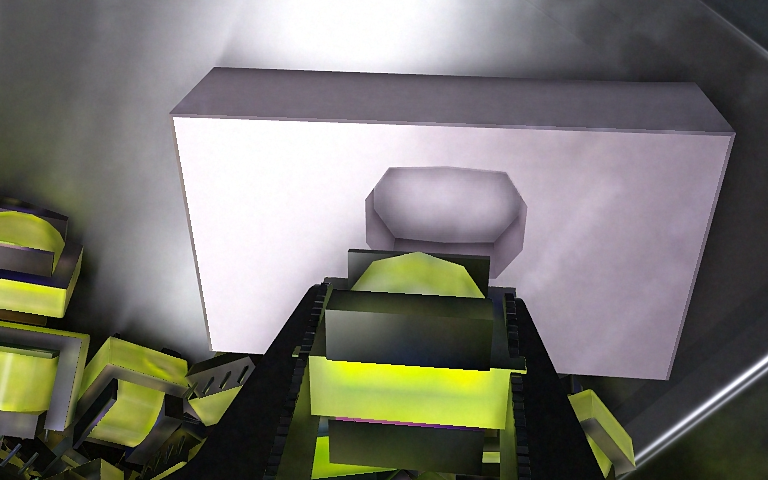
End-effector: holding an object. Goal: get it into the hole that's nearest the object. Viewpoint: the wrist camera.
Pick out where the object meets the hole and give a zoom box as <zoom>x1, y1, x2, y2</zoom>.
<zoom>200, 30, 610, 440</zoom>
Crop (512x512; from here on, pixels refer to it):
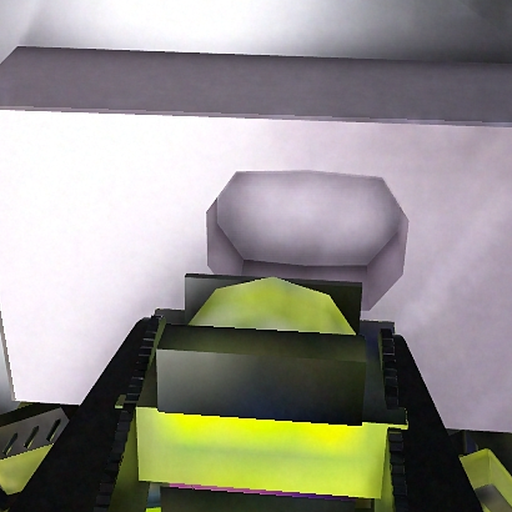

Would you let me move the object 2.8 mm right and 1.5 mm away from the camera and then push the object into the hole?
No. Tilt the object's rear end 8.1° away from the camera, pivoting on its leading end. Then make that move, and push it straight in.
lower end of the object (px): (272, 347)
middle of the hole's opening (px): (305, 243)
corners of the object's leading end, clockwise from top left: (156, 308), (394, 321), (388, 386), (157, 371)
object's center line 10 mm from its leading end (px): (265, 399)
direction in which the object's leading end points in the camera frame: [0.11, -0.39, 0.91]
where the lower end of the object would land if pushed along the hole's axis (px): (284, 231)
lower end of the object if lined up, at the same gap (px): (298, 361)
